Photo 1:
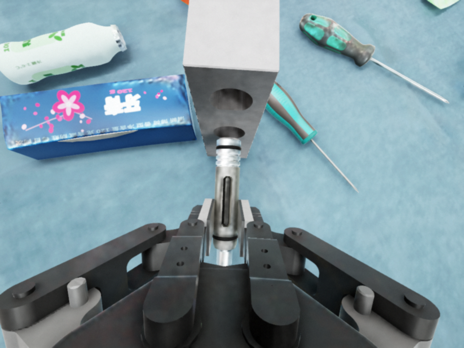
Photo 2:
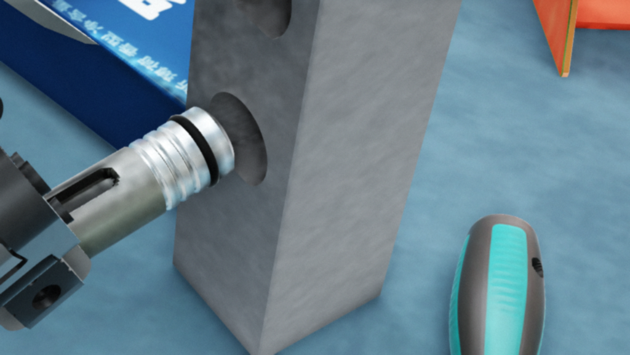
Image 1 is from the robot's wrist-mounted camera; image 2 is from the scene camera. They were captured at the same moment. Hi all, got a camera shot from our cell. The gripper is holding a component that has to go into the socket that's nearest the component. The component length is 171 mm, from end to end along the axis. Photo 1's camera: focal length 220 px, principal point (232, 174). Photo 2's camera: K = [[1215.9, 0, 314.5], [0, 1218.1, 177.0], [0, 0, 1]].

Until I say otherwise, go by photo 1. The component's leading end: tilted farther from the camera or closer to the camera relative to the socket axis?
Closer
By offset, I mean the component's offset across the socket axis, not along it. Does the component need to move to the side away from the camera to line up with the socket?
Yes
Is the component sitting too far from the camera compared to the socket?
No
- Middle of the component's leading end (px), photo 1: (228, 139)
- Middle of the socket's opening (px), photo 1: (229, 132)
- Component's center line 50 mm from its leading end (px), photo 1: (226, 208)
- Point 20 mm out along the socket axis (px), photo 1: (227, 159)
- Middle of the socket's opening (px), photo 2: (237, 139)
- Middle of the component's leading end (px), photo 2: (217, 136)
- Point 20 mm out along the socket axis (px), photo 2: (166, 170)
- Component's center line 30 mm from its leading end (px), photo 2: (107, 202)
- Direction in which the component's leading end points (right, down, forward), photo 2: [0.78, -0.50, 0.38]
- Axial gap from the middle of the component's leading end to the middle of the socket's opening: 6.3 mm
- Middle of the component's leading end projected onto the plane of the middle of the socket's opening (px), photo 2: (238, 127)
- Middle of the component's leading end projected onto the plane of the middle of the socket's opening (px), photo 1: (229, 130)
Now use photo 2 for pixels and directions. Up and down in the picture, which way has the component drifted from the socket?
Up
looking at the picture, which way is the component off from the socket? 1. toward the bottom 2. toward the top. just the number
2
